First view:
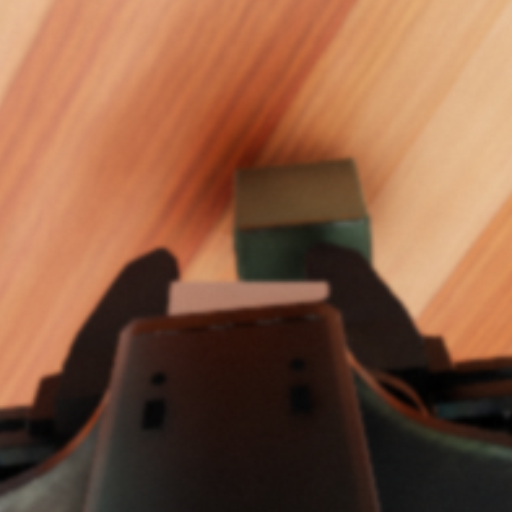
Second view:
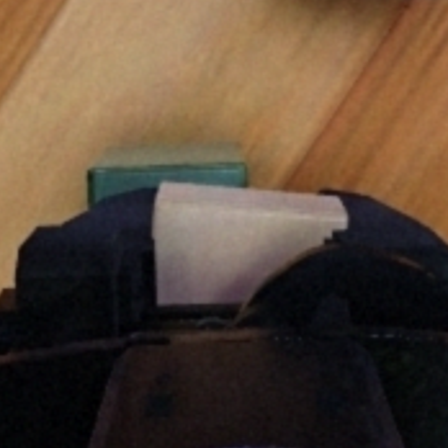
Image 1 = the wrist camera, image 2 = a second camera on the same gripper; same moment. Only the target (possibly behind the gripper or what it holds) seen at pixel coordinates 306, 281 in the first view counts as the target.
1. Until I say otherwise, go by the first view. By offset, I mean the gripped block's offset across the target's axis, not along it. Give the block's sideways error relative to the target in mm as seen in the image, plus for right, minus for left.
-13 mm
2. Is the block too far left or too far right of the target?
left
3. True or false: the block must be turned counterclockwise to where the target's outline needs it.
True
